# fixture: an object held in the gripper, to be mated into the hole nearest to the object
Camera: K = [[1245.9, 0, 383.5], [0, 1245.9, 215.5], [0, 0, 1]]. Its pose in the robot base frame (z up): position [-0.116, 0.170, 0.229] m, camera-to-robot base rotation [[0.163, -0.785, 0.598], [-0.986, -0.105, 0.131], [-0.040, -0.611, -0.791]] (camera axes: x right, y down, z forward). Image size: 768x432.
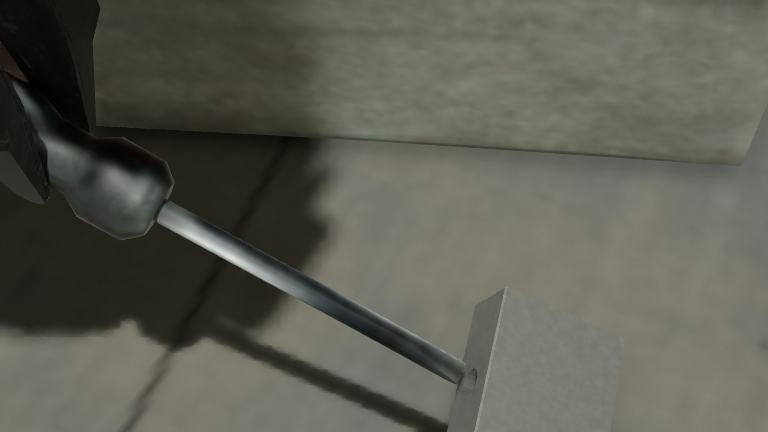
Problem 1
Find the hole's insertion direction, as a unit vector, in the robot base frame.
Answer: [0.00, -0.87, -0.50]

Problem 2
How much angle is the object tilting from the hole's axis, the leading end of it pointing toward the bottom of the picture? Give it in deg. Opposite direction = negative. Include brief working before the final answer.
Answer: Leading end at (461, 374)
50 mm back along its center line: (272, 267)
If it were straight, that would be at (266, 292)
The difference has a component of 26.5 px toward the top of the picture
At about 4.47 px/mm, that's 26.5 / 4.47 = 5.9 mm
Its tail end leans asin(5.9 / 50) = 7° that way, so its leading end points toward the bottom of the picture
Answer: 7

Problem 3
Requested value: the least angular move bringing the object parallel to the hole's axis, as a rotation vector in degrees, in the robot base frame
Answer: [7, -6, 11]

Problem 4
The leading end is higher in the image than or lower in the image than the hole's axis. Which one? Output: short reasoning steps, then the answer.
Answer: Leading end at (461, 374), hole at (469, 382)
Gap along the axis ≈ 3.5 mm
Pushed straight in, it lands at (474, 379)
Its miss has a component of 3.9 px toward the top of the picture
Scale that way ≈ 4.32 px/mm
Offset = 3.9 / 4.32 = 0.9 mm
Answer: higher

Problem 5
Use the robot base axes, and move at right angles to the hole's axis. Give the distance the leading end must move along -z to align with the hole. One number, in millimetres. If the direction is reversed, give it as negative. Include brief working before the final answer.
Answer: Move toward the bottom of the picture ≈ 0.9 mm, along [-0.84, 0.27, -0.47]
Move to the far side ≈ 2.0 mm, along [0.54, 0.42, -0.73]
z: 0.9 × -0.47 + 2.0 × -0.73 = -1.9 mm
Answer: 1.9

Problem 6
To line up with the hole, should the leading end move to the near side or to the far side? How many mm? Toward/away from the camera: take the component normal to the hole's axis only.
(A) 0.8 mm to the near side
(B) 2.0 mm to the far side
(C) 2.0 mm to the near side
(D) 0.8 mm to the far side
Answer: B

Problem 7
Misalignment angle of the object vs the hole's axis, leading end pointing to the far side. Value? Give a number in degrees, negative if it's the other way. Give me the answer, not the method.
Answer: -13

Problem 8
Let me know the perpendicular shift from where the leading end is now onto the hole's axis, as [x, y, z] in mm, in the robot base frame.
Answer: [0.3, 1.1, -1.9]

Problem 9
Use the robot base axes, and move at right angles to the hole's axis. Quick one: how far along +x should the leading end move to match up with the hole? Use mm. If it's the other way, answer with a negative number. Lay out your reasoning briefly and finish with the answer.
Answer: Move toward the bottom of the picture ≈ 0.9 mm, along [-0.84, 0.27, -0.47]
Move to the far side ≈ 2.0 mm, along [0.54, 0.42, -0.73]
x: 0.9 × -0.84 + 2.0 × 0.54 = 0.3 mm
Answer: 0.3

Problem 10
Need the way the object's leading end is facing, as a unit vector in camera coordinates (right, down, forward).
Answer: [0.87, 0.50, 0.05]
